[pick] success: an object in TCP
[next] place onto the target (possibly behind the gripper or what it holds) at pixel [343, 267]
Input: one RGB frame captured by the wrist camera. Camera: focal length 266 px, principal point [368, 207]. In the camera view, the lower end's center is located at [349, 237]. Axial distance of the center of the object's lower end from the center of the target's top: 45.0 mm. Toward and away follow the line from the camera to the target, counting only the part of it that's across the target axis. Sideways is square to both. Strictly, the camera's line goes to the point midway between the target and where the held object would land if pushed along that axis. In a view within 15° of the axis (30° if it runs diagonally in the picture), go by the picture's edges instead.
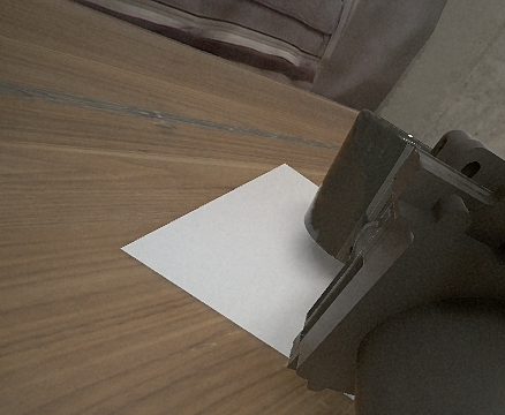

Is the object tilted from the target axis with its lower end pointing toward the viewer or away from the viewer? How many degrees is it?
9.4 deg toward

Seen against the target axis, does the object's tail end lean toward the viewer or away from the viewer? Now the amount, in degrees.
9.4 deg away

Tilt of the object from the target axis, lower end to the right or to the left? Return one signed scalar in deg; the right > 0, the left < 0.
5.1

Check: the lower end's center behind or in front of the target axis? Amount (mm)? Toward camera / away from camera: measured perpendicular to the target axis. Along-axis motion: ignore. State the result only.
15 mm in front

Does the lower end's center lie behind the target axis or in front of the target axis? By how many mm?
15 mm in front

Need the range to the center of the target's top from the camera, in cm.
28.8 cm

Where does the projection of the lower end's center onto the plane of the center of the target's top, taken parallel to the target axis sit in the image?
[327, 267]
